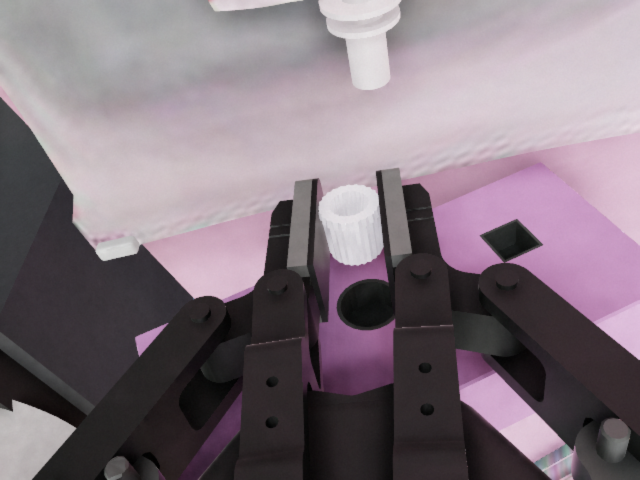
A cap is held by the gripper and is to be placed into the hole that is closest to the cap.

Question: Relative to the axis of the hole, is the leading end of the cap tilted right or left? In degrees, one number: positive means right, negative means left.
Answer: -1
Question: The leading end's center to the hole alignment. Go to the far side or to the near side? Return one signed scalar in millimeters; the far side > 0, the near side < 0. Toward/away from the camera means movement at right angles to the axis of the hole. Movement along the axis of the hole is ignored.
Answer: -7.9
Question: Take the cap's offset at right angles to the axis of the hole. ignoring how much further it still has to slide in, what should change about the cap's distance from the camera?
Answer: make it closer
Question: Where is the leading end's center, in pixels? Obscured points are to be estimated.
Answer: (357, 249)
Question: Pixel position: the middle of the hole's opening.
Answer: (368, 303)
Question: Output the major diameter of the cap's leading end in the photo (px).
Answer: 54
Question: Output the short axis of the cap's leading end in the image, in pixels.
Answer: 36
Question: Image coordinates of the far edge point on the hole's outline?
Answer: (364, 282)
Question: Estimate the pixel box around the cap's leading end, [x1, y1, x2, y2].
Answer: [331, 231, 384, 268]
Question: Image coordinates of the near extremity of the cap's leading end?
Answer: (361, 267)
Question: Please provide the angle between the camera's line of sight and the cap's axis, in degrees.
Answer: 48
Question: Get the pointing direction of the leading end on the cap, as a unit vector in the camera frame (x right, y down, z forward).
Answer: [0.18, 0.74, 0.65]
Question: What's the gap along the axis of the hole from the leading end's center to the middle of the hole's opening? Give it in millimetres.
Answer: 15.5 mm
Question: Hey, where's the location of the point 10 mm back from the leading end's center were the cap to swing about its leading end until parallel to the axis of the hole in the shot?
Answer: (352, 224)
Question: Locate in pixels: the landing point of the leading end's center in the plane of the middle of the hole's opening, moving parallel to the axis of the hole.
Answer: (365, 284)
